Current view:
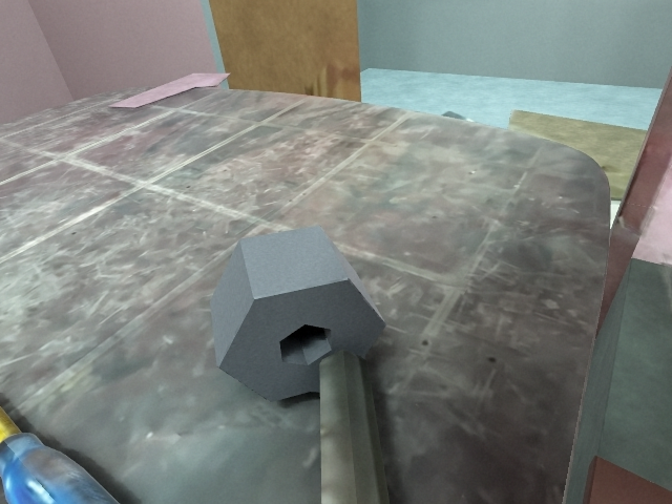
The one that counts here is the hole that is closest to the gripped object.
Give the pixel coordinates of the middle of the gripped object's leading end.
[343, 367]
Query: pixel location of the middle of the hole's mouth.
[306, 345]
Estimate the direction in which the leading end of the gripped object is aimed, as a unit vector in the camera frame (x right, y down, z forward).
[-0.05, -0.46, 0.88]
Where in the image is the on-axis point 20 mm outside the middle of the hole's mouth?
[320, 386]
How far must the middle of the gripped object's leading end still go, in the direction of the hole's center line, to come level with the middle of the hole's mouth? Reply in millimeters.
3 mm
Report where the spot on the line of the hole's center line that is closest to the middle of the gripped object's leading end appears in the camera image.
[308, 351]
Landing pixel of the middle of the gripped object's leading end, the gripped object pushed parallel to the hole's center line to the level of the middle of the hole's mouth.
[340, 361]
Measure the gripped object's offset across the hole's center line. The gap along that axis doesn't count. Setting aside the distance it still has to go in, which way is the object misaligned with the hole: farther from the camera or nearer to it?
Farther
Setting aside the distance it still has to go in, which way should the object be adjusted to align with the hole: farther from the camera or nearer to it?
Nearer
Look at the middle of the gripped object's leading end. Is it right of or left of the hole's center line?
right
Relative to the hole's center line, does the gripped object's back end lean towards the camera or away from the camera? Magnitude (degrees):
11° towards
